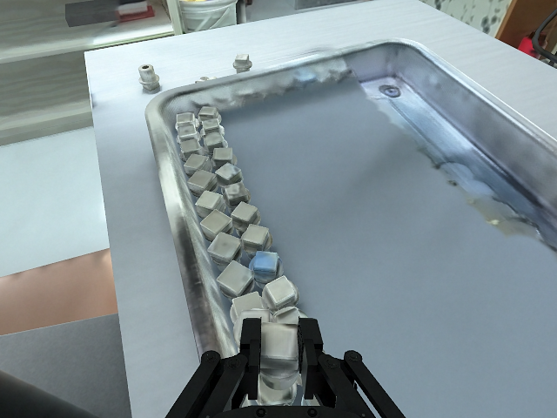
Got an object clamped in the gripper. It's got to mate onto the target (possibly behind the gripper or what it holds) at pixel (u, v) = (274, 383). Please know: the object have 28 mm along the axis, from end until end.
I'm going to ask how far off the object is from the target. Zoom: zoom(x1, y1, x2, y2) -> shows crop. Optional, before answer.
zoom(220, 288, 350, 418)
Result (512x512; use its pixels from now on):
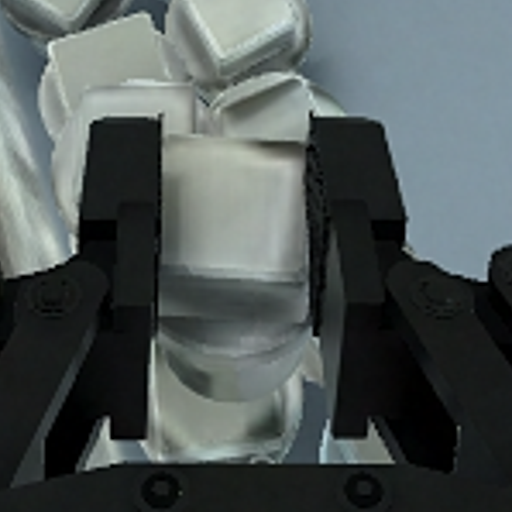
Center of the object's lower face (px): [233, 333]
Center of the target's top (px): [215, 375]
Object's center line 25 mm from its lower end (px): [231, 218]
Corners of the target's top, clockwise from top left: [148, 318], [267, 302], [285, 435], [159, 453]
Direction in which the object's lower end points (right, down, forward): [0.01, 0.83, 0.56]
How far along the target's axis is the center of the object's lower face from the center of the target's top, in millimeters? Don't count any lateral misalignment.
Can't tell exactly from nearly end-on: roughly 17 to 41 mm. A look from the side would settle it.
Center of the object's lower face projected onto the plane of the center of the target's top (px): [234, 389]
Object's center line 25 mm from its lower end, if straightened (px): [232, 270]
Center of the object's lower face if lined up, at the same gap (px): [212, 318]
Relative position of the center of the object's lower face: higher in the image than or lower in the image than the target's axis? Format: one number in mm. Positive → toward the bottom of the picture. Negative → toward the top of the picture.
1.9
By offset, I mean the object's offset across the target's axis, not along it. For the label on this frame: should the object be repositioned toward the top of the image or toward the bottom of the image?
Top
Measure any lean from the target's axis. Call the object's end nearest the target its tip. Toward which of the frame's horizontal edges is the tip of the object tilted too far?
Toward the bottom edge
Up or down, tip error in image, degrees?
Down 14.9°
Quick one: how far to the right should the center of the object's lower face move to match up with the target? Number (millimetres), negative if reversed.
-2.9
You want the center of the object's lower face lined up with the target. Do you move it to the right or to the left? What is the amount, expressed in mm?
Left, 2.9 mm
